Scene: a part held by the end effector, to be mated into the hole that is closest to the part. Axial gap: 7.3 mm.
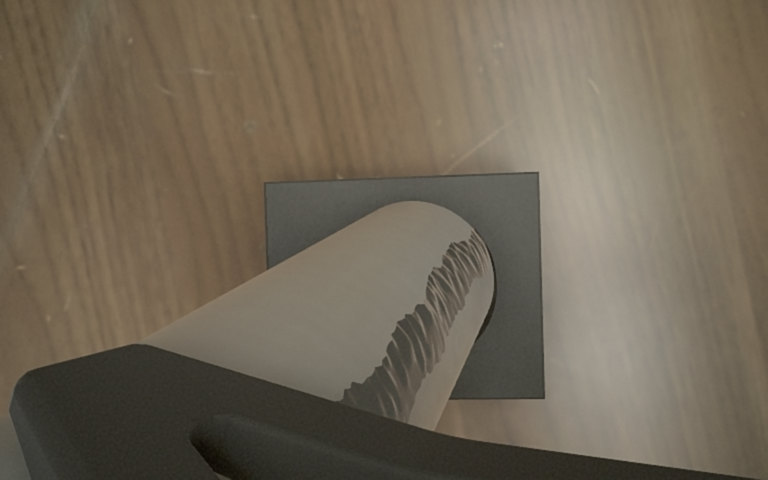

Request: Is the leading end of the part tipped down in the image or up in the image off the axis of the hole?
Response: up
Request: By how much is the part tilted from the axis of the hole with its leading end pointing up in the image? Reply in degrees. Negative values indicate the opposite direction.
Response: 10
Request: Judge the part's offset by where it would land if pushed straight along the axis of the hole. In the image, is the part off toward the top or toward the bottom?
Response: Top
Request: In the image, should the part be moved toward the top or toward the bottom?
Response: Bottom
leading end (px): (414, 279)
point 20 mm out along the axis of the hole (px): (411, 294)
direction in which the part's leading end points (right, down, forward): [0.27, -0.19, 0.95]
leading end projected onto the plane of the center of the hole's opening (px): (415, 277)
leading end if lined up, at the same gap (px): (414, 290)
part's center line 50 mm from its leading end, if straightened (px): (399, 297)
